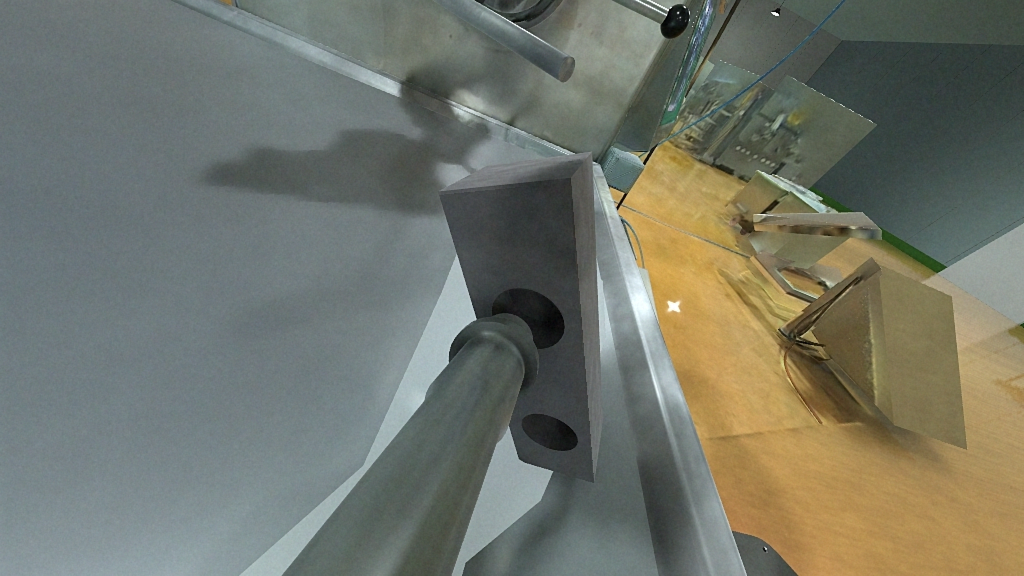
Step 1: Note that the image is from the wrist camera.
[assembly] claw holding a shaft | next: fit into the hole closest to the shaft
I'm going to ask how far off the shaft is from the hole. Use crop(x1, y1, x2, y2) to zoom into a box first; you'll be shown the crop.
crop(320, 156, 740, 576)
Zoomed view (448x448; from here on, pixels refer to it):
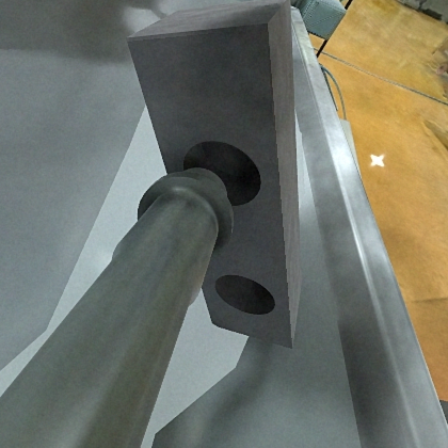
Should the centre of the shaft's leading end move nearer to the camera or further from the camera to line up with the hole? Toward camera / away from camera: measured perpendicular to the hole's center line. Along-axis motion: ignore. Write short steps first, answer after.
Leading end at (199, 193), hole at (220, 175)
Gap along the axis ≈ 8.0 mm
Pushed straight in, it lands at (206, 180)
Its miss has a component of 11.0 px further from the camera
Scale that way ≈ 1.84 px/mm
Offset = 11.0 / 1.84 = 6.0 mm
Answer: nearer
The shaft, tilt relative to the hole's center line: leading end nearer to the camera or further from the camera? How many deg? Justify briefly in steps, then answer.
If it were straight, the shaft would be seen about 49° from end-on
It's seen about 26° from end-on
Its tail end leans 49 - 26 = 23° nearer to the camera, so its leading end points further from the camera
Answer: 23 degrees further
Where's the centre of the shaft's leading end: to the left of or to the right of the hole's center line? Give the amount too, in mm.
3.7 mm left
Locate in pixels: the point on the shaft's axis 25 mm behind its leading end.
(181, 226)
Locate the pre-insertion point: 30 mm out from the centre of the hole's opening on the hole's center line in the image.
(189, 235)
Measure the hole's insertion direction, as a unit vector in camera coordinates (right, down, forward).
[0.36, -0.53, 0.77]
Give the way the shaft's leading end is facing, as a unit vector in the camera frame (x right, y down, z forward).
[0.20, -0.23, 0.95]
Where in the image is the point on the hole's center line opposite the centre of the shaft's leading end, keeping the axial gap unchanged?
(213, 189)
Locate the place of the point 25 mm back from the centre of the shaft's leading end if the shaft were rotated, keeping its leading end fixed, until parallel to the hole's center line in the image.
(169, 246)
